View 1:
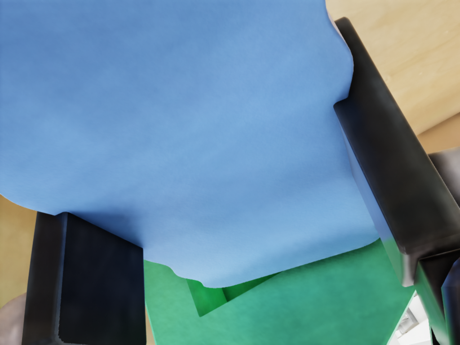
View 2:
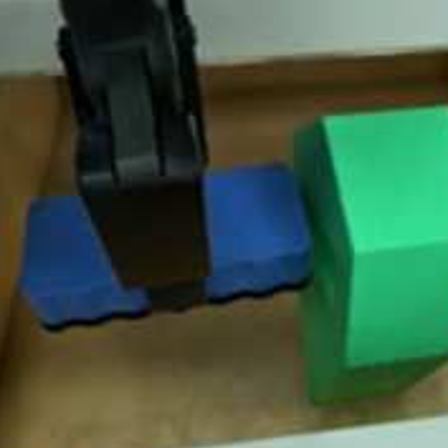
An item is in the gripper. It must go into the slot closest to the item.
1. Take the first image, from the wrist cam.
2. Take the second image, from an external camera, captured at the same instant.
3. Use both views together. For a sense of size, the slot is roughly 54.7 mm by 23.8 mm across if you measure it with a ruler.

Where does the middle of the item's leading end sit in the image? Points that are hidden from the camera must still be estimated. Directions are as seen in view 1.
(284, 233)
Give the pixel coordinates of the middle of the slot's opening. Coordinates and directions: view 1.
(256, 244)
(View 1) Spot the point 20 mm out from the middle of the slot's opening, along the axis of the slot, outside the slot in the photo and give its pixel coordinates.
(233, 227)
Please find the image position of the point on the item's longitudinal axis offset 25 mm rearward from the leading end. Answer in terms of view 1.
(257, 201)
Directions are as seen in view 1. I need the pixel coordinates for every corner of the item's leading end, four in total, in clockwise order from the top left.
(215, 223), (344, 178), (371, 245), (225, 288)
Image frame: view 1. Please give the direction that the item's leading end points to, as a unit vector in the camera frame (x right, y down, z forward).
[0.40, 0.46, 0.79]
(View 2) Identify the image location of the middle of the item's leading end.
(302, 221)
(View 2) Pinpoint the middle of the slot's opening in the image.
(316, 241)
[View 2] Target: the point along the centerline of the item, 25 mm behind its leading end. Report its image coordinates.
(241, 231)
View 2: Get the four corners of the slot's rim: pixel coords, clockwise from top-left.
(301, 180), (336, 256), (332, 308), (300, 228)
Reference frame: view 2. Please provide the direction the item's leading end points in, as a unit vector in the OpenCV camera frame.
[0.98, -0.17, 0.09]
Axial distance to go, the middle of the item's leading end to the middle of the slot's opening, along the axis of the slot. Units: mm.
3.4 mm
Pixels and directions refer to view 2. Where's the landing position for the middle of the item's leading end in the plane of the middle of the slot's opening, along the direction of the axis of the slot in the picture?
(310, 220)
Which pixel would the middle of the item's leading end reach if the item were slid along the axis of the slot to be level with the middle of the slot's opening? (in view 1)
(287, 236)
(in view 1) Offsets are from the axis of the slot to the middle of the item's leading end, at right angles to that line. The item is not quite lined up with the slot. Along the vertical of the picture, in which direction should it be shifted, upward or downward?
Downward
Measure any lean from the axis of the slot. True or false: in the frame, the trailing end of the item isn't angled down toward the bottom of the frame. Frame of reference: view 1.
True
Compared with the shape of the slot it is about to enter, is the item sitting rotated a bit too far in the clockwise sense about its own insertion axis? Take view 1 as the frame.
Yes
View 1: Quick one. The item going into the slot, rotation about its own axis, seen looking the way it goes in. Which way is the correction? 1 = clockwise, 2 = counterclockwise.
2
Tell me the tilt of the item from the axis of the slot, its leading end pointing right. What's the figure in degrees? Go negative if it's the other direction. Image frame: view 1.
1
